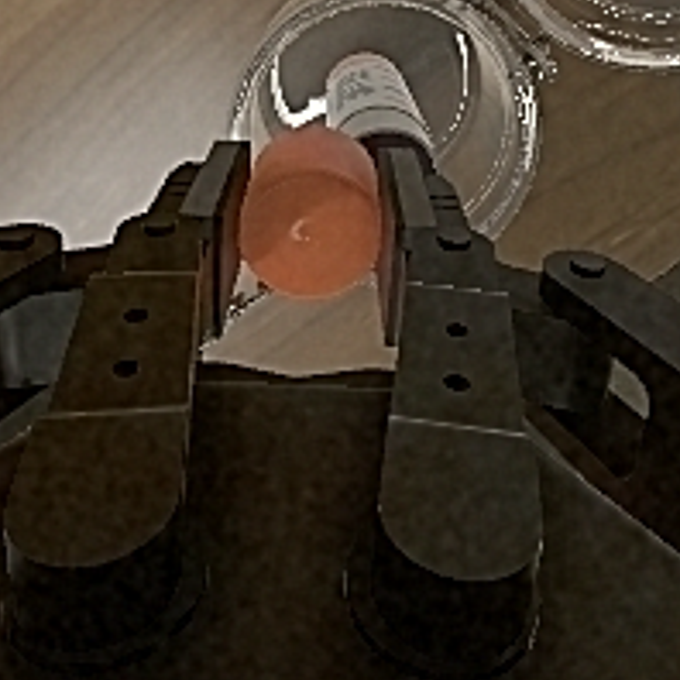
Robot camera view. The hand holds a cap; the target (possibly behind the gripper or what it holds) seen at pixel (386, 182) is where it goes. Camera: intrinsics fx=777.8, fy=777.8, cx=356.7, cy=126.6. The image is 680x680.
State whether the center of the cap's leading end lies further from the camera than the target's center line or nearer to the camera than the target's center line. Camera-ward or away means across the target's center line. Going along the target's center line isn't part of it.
nearer

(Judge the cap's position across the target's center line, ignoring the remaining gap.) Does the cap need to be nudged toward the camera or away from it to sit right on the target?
Away from it
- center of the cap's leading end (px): [314, 185]
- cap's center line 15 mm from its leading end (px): [311, 215]
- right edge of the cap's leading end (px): [377, 179]
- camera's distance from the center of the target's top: 17.3 cm
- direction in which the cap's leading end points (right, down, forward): [-0.02, -0.32, 0.95]
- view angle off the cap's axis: 23°
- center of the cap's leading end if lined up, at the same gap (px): [387, 190]
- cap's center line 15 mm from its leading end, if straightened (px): [313, 210]
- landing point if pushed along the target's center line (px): [314, 177]
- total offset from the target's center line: 0.0158 m
